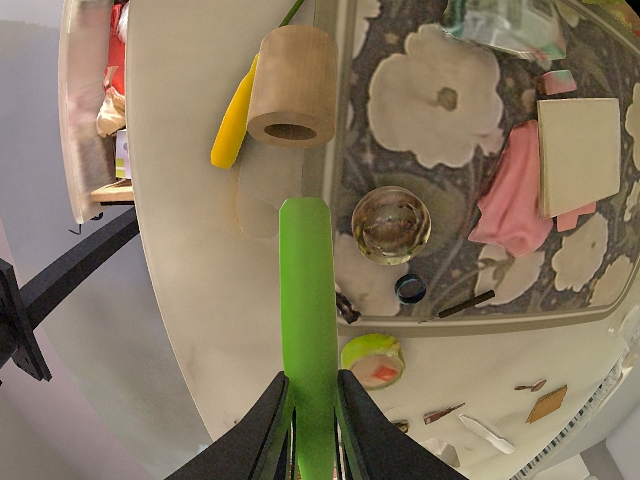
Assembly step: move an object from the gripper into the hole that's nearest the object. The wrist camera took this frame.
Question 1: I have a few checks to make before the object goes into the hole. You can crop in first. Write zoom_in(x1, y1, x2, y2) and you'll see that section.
zoom_in(170, 60, 510, 400)
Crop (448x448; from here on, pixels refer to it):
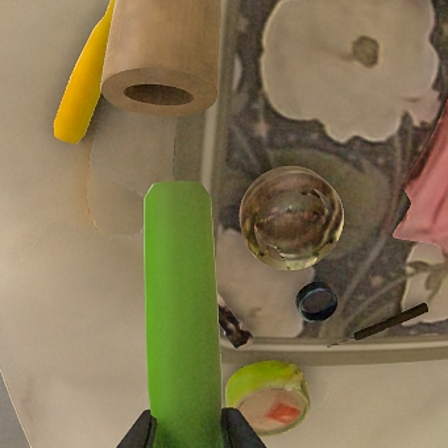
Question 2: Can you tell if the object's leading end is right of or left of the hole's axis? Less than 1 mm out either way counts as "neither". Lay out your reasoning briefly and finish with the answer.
Leading end at x=177, y=184, hole at x=158, y=95
Gap along the axis ≈ 24.1 mm
Pushed straight in, it lands at x=184, y=92
Its miss has a component of 25.0 px right
Scale that way ≈ 3.92 px/mm
Offset = 25.0 / 3.92 = 6.4 mm
=> Right
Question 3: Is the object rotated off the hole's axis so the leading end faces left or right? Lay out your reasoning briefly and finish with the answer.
Leading end at x=177, y=184
50 mm back along its center line: x=185, y=393
If it were straight, that would be at x=165, y=393
The difference has a component of 20.4 px right
At about 4.18 px/mm, that's 20.4 / 4.18 = 4.9 mm
Its tail end leans asin(4.9 / 50) = 6° that way, so its leading end points left
=> Left
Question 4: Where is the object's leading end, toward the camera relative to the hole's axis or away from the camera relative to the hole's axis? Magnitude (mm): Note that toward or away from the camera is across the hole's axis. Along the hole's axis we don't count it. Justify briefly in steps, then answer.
Leading end at x=177, y=184, hole at x=158, y=95
Gap along the axis ≈ 24.1 mm
Pushed straight in, it lands at x=184, y=92
Its miss has a component of 5.0 px toward the camera
Scale that way ≈ 1.63 px/mm
Offset = 5.0 / 1.63 = 3.1 mm
=> Toward, 3.1 mm
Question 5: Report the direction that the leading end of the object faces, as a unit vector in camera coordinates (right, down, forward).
[-0.04, -1.00, 0.07]
